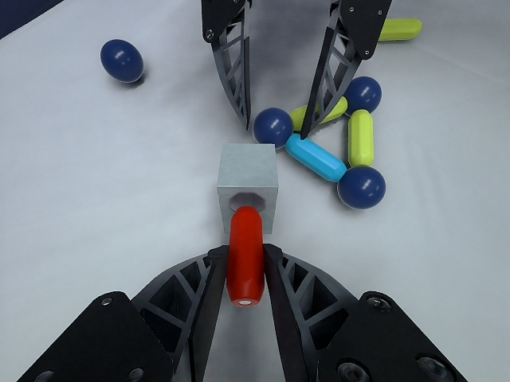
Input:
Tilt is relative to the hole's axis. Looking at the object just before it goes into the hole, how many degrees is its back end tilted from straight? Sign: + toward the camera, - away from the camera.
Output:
+3°

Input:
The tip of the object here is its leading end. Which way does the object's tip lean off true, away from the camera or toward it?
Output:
Away

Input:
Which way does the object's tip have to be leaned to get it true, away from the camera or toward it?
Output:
Toward

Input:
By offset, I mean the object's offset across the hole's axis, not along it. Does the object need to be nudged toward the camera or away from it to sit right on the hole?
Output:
Toward it
